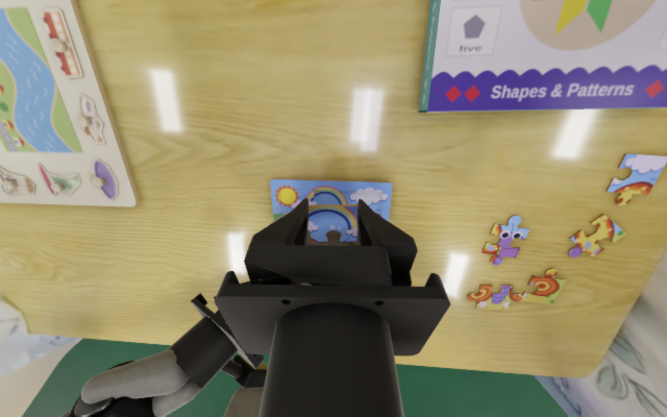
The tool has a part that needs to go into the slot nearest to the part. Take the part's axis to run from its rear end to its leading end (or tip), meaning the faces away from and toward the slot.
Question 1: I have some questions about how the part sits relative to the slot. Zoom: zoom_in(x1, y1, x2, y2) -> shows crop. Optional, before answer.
zoom_in(250, 120, 410, 280)
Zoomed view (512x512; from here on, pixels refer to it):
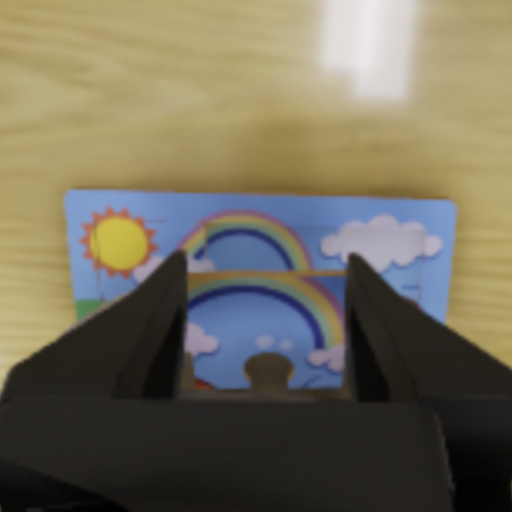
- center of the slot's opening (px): [228, 397]
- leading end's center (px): [269, 385]
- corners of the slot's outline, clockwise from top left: [105, 382], [356, 400], [356, 412], [101, 393]
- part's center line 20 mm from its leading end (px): [267, 336]
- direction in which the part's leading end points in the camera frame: [0.02, 0.77, 0.64]
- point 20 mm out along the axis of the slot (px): [225, 347]
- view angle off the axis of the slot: 42.7°
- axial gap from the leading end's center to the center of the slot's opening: 2 mm
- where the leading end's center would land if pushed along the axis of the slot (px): [269, 390]

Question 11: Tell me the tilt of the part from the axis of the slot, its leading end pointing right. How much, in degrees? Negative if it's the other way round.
+0.7

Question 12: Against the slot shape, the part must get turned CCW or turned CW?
CW

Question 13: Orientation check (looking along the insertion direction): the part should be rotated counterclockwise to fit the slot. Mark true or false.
False
